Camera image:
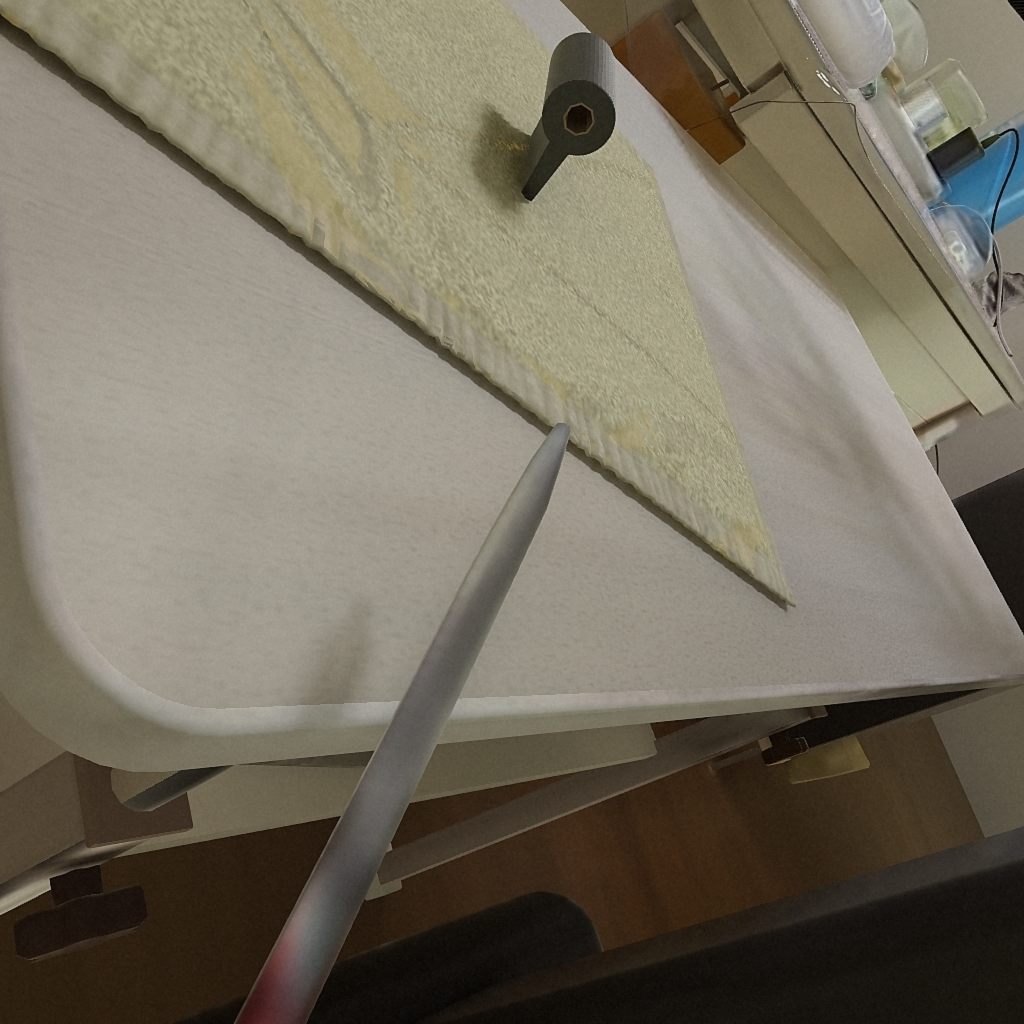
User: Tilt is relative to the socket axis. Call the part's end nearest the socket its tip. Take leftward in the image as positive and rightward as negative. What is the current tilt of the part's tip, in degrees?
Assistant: -15.8°
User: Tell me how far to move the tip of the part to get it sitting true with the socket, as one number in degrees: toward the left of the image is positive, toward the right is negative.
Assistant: 15.8°
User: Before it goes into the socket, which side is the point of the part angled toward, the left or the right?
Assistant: It's angled toward the right.
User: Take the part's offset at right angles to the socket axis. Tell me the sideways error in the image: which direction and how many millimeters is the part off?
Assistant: Right, 1.2 mm
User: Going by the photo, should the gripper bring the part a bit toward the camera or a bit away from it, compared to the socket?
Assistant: A bit away from the camera, 3.5 mm.
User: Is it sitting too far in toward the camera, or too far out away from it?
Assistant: Too far in toward the camera
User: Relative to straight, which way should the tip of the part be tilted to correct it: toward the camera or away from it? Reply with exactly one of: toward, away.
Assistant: away
